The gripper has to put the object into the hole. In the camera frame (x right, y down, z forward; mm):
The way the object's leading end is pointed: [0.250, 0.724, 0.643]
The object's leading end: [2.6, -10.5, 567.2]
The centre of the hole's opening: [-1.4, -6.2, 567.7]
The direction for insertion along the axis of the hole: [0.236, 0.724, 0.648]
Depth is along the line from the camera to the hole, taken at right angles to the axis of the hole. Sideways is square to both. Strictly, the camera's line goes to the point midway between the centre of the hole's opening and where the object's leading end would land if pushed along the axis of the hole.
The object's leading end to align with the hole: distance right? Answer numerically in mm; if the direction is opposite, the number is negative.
-5.1
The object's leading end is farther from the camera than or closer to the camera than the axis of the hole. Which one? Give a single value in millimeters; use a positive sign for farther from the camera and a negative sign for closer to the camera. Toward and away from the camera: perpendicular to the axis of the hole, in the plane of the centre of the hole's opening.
1.5
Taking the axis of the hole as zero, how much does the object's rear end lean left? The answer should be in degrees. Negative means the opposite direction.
1
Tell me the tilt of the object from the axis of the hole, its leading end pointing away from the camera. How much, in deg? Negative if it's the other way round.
0
